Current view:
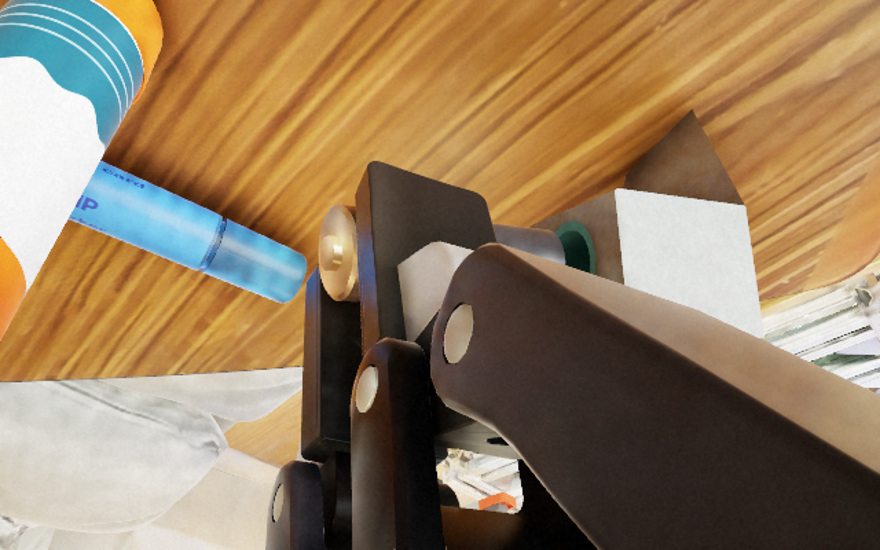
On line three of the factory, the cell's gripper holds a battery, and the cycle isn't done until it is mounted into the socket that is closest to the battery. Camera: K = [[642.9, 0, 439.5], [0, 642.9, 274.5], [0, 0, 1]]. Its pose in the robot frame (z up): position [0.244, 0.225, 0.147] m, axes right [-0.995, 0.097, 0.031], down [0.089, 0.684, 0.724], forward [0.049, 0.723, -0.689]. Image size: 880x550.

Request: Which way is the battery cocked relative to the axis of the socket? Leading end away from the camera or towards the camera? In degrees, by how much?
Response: Away, 8.2°

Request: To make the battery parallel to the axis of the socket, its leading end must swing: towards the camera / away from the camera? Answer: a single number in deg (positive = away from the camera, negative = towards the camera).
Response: -8.2

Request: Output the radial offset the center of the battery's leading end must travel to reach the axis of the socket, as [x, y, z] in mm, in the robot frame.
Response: [0.2, 0.2, -0.2]

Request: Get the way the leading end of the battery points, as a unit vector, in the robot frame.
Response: [-0.77, 0.53, -0.35]

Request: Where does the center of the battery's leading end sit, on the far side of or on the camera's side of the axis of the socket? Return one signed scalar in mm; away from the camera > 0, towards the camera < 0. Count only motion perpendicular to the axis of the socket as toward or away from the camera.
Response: -0.3

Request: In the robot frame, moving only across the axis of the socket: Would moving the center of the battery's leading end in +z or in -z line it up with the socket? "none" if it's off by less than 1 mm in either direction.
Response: none

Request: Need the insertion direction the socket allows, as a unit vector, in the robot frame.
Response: [-0.85, 0.45, -0.27]

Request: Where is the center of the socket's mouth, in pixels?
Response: (568, 269)

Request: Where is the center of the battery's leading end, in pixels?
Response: (545, 268)

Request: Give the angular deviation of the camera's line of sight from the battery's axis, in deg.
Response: 44.6°

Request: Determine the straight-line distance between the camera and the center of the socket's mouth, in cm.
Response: 13.9 cm

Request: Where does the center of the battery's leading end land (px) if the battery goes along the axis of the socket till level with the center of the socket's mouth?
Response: (569, 269)

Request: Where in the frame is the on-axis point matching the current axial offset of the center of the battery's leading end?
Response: (544, 268)
